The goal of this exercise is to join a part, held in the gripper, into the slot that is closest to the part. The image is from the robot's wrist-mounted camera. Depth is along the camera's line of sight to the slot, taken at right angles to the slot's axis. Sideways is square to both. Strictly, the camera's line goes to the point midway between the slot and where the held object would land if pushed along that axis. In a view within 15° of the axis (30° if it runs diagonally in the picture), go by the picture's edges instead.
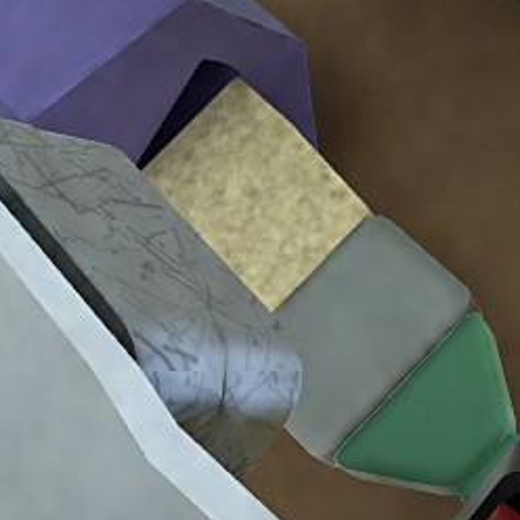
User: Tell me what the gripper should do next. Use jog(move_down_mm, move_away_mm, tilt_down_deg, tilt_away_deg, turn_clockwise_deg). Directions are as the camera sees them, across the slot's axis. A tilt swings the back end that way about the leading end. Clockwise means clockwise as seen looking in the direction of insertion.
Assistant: jog(0.0, 0.6, 1, 0, -21)
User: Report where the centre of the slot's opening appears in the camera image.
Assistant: (165, 156)
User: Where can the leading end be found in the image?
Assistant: (166, 156)
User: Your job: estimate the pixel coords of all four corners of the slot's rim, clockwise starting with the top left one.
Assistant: (203, 56), (244, 70), (131, 247), (87, 241)
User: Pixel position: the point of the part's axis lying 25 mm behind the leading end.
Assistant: (240, 228)
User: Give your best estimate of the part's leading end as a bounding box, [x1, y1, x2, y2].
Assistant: [82, 74, 246, 238]
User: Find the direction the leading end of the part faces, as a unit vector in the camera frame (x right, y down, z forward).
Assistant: [-0.67, -0.59, 0.45]
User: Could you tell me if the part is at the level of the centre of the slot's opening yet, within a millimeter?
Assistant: yes
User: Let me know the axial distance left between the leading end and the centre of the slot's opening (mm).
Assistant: 0.5
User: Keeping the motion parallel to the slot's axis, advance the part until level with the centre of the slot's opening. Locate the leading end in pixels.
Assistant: (164, 155)
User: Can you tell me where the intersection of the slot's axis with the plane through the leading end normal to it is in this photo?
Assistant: (167, 157)
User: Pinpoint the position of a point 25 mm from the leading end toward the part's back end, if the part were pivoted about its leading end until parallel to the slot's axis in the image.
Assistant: (239, 229)
